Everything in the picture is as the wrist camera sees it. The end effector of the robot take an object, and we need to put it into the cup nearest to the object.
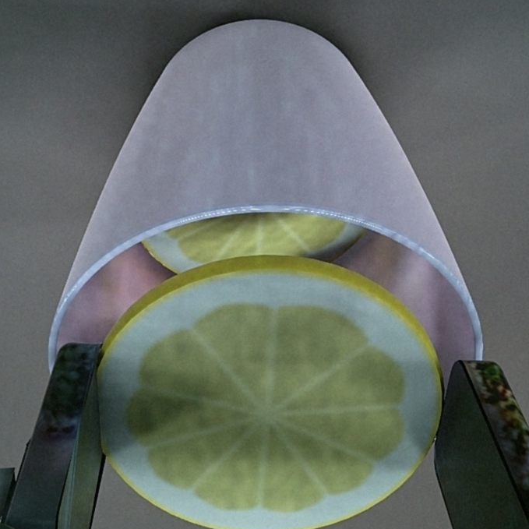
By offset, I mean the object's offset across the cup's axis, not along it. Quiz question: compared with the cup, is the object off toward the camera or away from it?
Toward it

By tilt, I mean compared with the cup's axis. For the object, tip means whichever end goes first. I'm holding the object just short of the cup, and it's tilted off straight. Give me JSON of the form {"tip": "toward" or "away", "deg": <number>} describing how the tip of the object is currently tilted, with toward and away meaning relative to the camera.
{"tip": "away", "deg": 9}
